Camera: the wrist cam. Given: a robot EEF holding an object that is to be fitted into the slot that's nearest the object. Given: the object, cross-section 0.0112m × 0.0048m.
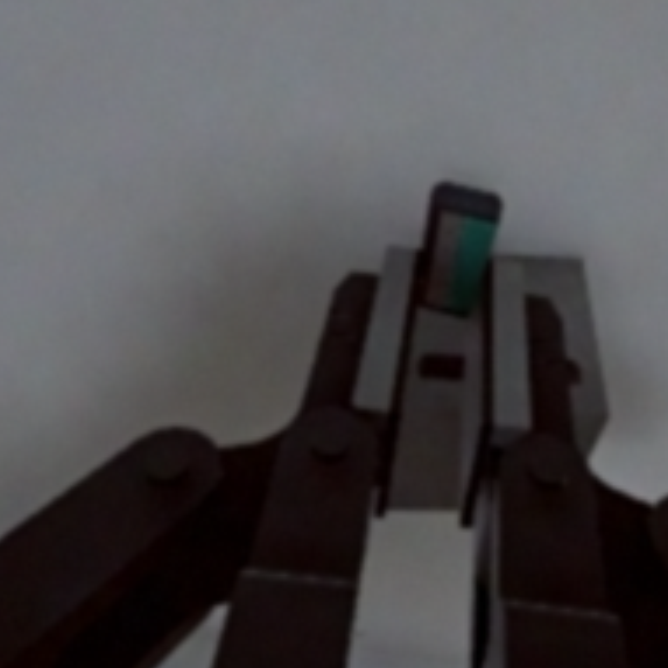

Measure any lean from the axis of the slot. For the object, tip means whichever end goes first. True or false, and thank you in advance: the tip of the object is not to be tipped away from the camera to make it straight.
True
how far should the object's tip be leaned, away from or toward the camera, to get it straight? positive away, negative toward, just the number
-11°
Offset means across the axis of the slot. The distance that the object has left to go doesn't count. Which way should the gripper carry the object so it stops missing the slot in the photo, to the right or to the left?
It should carry it to the right.
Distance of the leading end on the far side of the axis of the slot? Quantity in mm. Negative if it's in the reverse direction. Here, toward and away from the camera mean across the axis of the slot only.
0.5
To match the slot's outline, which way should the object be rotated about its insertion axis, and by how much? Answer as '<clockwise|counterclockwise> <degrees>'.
counterclockwise 13
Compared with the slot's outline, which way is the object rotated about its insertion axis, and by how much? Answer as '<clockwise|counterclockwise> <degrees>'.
clockwise 13
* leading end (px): [443, 301]
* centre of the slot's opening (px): [446, 367]
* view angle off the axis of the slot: 31 degrees
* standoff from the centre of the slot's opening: 21.2 mm
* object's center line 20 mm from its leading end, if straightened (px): [456, 234]
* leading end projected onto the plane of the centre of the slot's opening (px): [432, 361]
